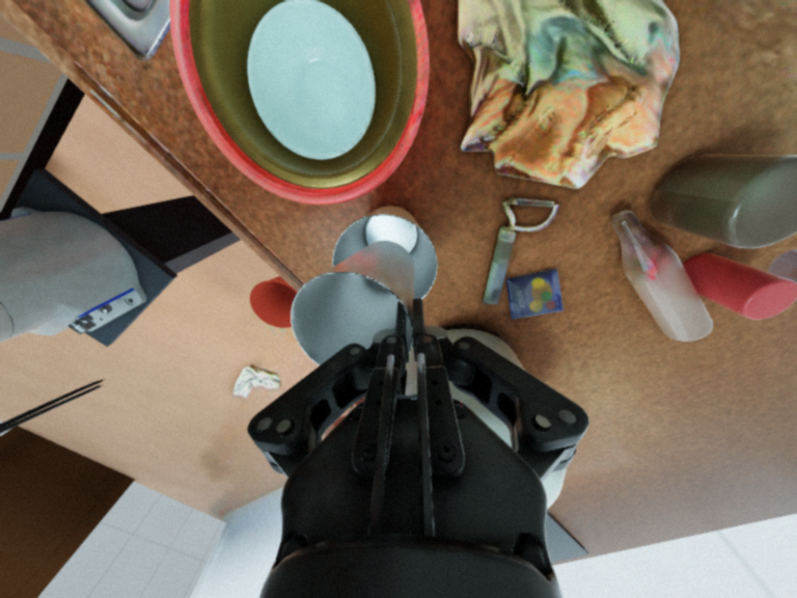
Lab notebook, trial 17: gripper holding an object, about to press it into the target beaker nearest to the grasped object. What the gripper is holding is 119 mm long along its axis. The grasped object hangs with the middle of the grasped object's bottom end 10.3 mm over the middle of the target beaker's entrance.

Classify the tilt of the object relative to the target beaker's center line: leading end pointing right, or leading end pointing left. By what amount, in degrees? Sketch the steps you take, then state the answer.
Leading end at (386, 267)
50 mm back along its center line: (375, 287)
If it were straight, that would be at (383, 290)
The difference has a component of 7.7 px left
At about 1.16 px/mm, that's 7.7 / 1.16 = 6.6 mm
Its tail end leans asin(6.6 / 50) = 8° that way, so its leading end points right
Final answer: 8° right
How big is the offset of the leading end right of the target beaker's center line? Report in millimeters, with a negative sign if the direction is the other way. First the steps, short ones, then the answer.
Leading end at (386, 267), target beaker at (384, 268)
Gap along the axis ≈ 10.3 mm
Pushed straight in, it lands at (387, 264)
Its miss has a component of 1.8 px right
Scale that way ≈ 0.94 px/mm
Offset = 1.8 / 0.94 = 1.9 mm
Final answer: +1.9
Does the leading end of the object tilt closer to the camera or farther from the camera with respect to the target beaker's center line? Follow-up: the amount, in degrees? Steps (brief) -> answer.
Leading end at (386, 267)
50 mm back along its center line: (375, 287)
If it were straight, that would be at (383, 290)
The difference has a component of 1.2 px closer to the camera
At about 1.03 px/mm, that's 1.2 / 1.03 = 1.2 mm
Its tail end leans asin(1.2 / 50) = 1° that way, so its leading end points farther from the camera
Final answer: 1° farther
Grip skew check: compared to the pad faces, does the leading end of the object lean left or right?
Right
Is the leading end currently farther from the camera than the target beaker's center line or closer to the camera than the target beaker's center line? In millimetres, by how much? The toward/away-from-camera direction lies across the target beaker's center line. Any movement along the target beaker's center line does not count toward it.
5.0 mm closer
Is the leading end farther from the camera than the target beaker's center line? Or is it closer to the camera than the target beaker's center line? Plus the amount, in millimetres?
5.0 mm closer
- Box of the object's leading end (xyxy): [360, 241, 413, 292]
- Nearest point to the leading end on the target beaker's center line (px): (384, 271)
